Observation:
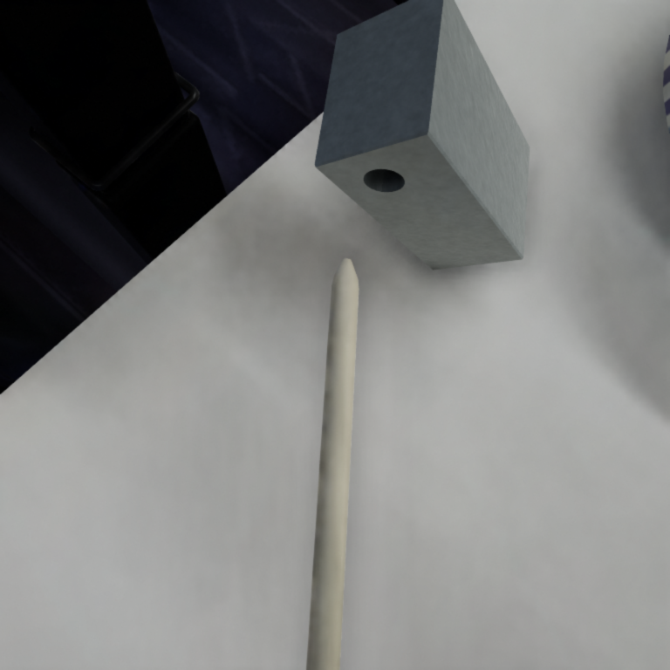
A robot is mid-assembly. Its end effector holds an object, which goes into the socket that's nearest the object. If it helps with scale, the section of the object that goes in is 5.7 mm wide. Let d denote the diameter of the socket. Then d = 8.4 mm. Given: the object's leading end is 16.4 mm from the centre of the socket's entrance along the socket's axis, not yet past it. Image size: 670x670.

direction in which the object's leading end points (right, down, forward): [0.06, -0.97, 0.24]
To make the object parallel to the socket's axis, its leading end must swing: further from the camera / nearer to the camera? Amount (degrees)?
0 deg
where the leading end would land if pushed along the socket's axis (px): (357, 189)
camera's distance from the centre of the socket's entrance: 11.0 cm
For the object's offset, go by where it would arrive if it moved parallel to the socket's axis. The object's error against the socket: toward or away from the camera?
Away
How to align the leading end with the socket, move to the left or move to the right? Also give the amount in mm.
5 mm right
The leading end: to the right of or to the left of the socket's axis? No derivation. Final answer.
left
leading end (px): (346, 260)
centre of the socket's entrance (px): (383, 181)
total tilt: 5 deg
